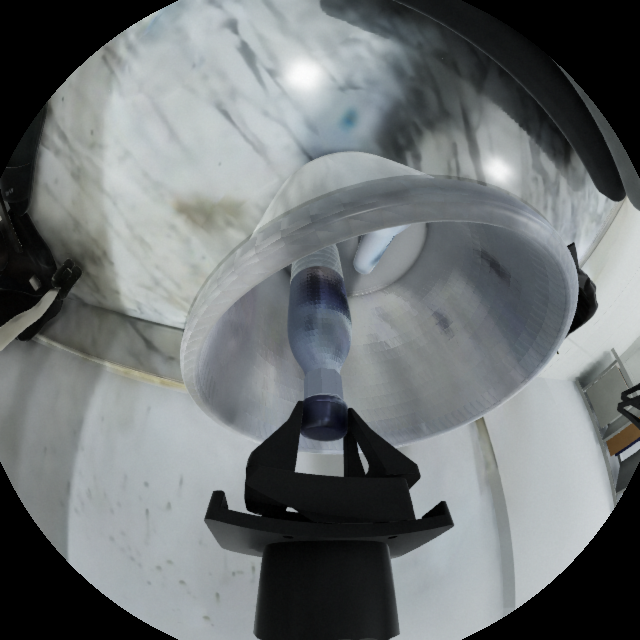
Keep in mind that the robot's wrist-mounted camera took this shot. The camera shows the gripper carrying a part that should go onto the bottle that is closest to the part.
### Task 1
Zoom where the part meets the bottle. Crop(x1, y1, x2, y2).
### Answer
crop(270, 370, 370, 470)
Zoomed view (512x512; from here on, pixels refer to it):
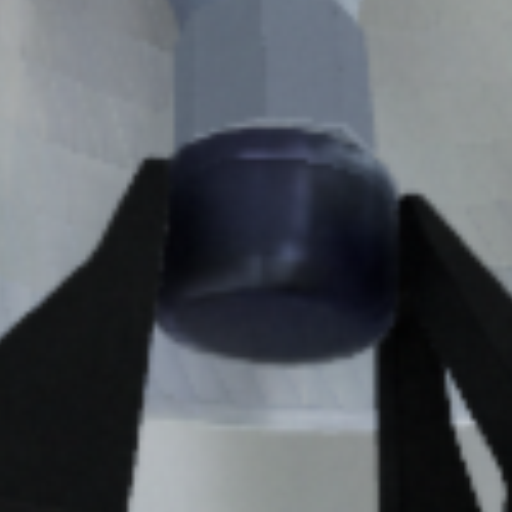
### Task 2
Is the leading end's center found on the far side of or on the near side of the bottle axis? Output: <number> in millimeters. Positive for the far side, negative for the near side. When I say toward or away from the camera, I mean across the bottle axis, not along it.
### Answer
0.1
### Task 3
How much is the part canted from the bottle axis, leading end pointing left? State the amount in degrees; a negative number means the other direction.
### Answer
-6
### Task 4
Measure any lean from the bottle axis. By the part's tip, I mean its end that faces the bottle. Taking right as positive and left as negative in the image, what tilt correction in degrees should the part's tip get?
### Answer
-6°
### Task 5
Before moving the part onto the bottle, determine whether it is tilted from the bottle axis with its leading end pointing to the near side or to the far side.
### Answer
Far side
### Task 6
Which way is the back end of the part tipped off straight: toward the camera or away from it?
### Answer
The back end is tipped toward the camera.
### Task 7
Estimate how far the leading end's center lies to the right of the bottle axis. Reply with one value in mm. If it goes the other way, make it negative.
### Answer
0.2
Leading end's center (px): [278, 179]
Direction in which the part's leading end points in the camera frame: [0.06, -0.64, 0.77]
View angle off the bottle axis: 66°
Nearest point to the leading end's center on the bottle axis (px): [276, 179]
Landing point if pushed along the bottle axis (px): [276, 159]
